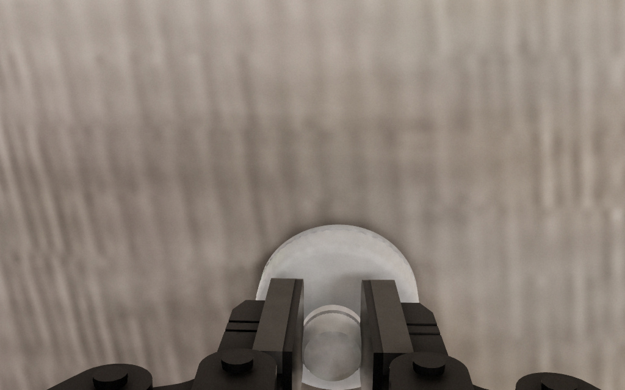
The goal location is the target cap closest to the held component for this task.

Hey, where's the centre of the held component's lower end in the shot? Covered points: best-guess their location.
x=332, y=333
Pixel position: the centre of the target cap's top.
x=336, y=321
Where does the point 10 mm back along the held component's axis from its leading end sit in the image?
x=332, y=356
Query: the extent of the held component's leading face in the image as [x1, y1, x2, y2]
[300, 304, 364, 361]
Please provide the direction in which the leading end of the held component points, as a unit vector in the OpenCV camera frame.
[0.04, -0.30, 0.95]
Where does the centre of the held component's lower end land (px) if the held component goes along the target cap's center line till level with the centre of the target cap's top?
x=333, y=321
